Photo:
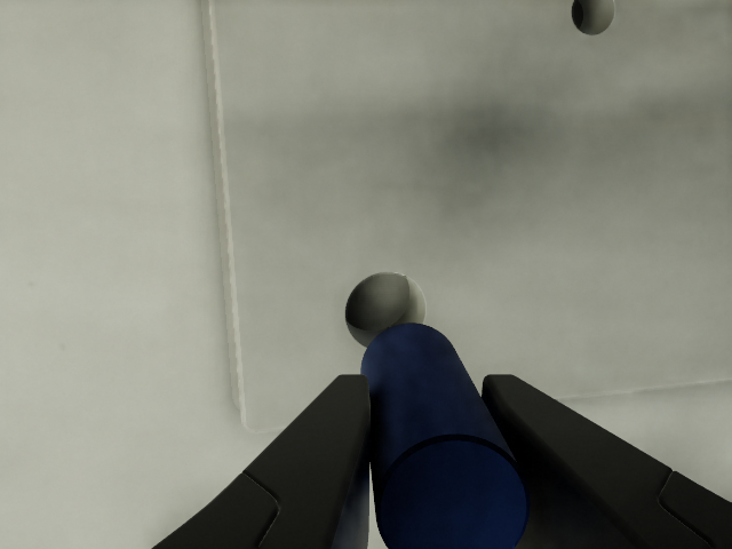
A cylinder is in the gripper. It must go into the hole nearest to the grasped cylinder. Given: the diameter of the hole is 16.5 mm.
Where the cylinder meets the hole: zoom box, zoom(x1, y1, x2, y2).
zoom(260, 139, 670, 549)
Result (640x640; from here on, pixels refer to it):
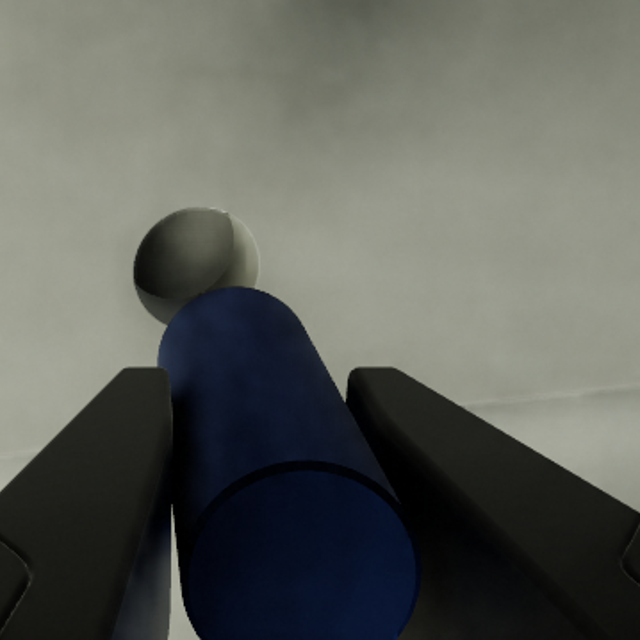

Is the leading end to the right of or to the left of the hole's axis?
left

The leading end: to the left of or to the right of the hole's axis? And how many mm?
left, 3 mm

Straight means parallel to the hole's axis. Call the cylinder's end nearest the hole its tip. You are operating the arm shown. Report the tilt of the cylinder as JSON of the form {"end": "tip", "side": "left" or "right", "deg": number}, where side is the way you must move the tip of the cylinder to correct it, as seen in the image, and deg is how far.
{"end": "tip", "side": "left", "deg": 8.5}

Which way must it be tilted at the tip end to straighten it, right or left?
left

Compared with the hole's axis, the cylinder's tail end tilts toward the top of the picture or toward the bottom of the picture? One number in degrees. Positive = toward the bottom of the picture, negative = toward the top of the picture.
-3.4

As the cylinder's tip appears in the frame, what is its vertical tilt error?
Tip tilted down

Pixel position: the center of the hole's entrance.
(197, 269)

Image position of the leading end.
(234, 360)

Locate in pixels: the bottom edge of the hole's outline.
(196, 330)

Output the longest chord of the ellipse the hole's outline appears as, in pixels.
127 px

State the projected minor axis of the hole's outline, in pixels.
118 px

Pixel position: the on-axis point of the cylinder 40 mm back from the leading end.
(284, 521)

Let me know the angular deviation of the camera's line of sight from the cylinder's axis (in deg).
18.1°

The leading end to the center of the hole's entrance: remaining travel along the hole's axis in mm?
33 mm

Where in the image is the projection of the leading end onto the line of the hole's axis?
(262, 356)

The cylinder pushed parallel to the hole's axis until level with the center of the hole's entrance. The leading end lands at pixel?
(174, 272)

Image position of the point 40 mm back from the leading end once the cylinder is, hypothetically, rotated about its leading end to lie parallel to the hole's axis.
(360, 546)
